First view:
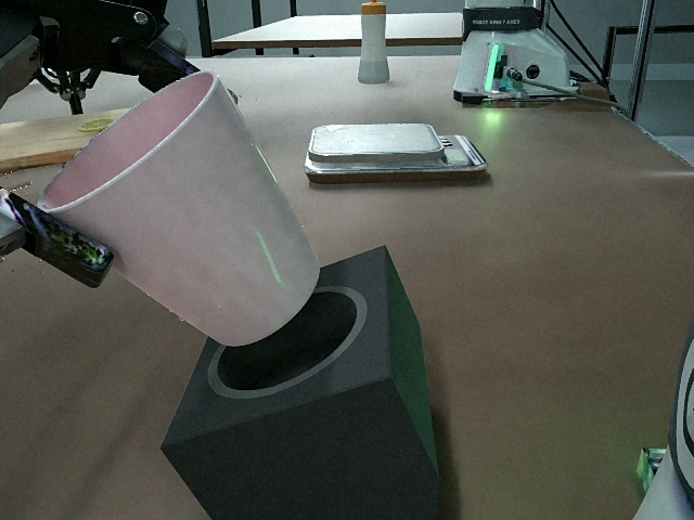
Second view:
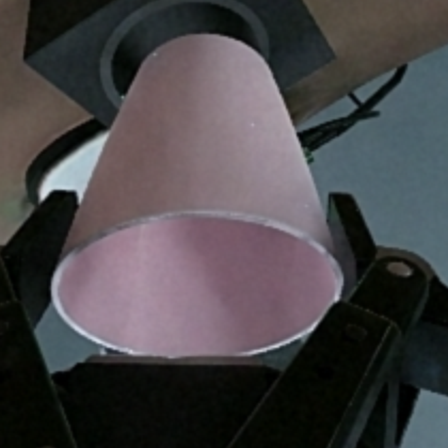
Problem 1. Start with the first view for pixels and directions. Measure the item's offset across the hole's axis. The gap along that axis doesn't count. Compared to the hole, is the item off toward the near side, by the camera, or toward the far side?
Toward the far side, 5 mm.
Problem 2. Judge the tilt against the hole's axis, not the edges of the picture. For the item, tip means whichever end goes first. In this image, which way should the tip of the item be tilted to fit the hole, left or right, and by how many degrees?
Left, 10.6 degrees
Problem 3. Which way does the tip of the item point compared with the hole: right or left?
Right
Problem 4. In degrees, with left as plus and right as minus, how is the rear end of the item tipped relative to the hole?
+10.6°
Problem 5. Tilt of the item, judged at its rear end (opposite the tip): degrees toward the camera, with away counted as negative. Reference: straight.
7.3°
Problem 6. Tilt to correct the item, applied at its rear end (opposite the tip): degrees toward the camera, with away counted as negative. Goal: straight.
-7.3°
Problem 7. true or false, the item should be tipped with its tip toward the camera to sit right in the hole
true
